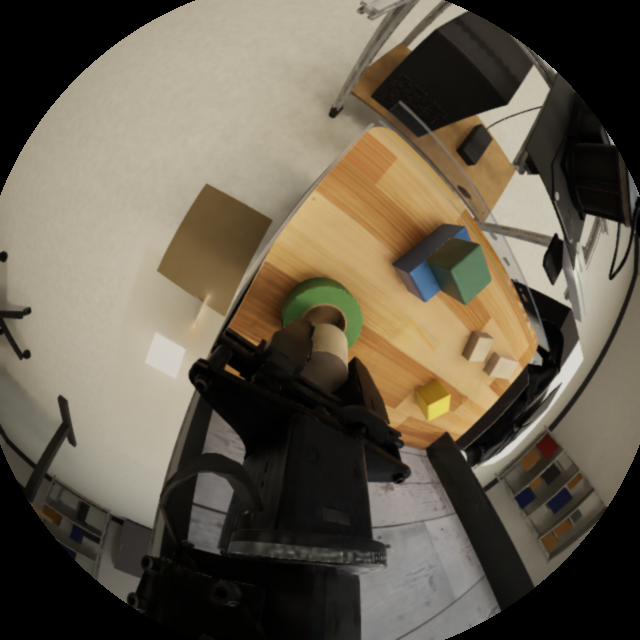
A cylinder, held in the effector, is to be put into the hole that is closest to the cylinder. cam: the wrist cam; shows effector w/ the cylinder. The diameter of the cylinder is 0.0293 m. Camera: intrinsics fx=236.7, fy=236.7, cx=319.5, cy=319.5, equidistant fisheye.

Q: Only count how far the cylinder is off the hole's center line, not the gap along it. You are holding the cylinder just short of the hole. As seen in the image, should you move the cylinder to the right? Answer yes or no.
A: Yes
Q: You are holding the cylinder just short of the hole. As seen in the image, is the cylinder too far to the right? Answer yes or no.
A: No
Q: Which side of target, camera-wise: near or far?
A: Far.
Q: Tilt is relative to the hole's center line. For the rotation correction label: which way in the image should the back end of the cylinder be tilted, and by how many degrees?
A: Right, 13°
